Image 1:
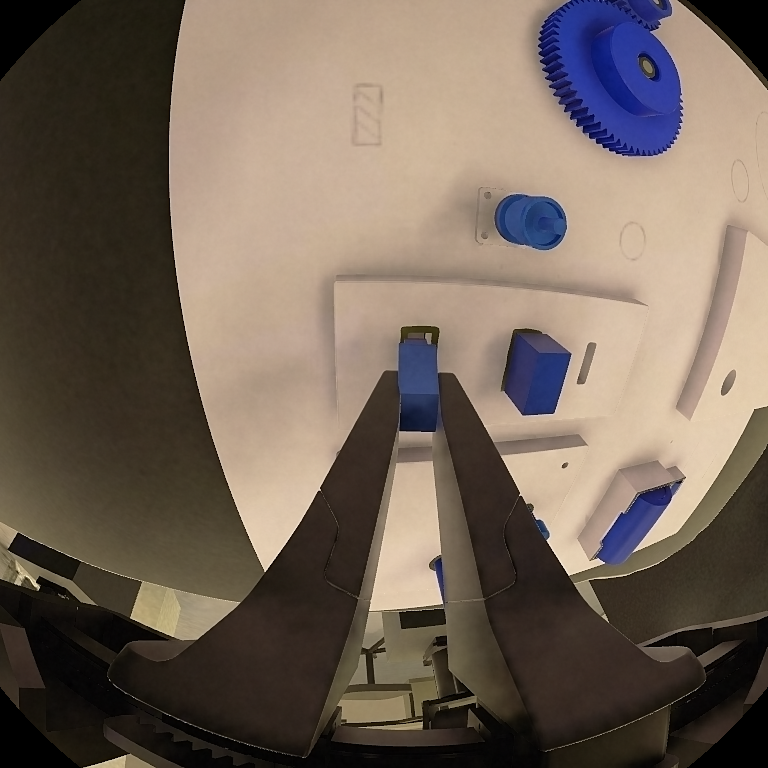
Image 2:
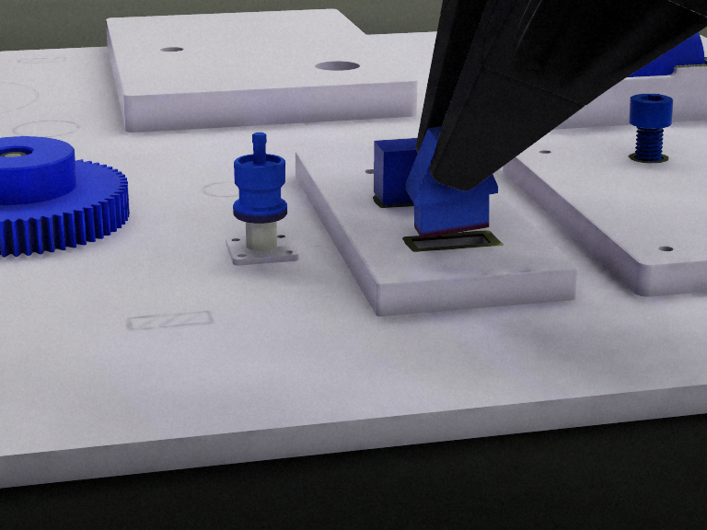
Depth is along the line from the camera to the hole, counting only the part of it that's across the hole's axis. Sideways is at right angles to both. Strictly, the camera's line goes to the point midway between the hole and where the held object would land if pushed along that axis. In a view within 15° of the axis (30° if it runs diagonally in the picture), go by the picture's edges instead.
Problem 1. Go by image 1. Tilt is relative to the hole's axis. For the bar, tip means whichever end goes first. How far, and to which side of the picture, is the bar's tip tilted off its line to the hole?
6° to the right
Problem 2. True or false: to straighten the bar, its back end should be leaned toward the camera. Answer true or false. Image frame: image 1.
false
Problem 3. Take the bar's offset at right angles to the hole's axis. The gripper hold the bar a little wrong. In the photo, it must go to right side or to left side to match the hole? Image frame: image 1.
Right side
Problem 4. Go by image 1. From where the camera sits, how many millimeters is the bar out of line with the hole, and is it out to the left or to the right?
1.4 mm, to the left
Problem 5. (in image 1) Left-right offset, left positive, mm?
1.4 mm
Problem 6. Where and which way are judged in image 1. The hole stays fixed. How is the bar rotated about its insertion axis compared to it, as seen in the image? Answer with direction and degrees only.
counterclockwise 3 degrees
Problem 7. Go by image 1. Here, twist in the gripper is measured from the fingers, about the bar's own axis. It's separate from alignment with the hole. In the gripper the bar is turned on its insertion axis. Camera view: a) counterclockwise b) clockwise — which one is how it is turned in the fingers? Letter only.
a
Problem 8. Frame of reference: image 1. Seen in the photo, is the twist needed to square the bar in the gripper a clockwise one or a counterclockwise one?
It's a clockwise twist.
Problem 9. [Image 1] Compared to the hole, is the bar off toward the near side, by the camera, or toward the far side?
Toward the near side, 1.1 mm.
